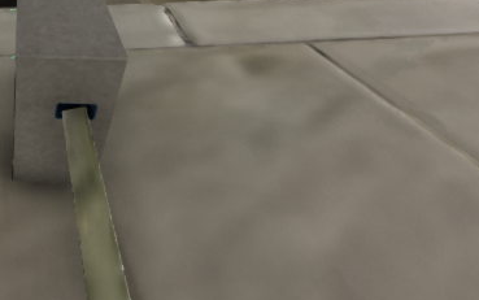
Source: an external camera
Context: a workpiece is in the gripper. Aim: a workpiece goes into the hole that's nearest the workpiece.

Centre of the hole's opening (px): (75,111)
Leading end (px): (74,111)
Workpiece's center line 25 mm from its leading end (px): (93,215)
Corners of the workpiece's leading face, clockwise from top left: (61,111), (85,106), (86,110), (62,115)
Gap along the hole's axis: 3.3 mm
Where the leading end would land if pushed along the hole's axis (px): (72,100)
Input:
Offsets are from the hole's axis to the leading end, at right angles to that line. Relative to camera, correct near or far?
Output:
Far
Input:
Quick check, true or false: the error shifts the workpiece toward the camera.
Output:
True
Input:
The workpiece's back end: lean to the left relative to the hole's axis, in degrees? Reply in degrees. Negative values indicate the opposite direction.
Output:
-1
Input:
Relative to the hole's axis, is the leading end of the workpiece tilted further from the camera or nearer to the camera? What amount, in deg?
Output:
Further, 6°
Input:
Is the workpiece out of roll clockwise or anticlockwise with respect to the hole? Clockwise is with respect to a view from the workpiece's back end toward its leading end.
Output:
Anticlockwise
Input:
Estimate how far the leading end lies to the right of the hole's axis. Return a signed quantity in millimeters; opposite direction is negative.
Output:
-0.3
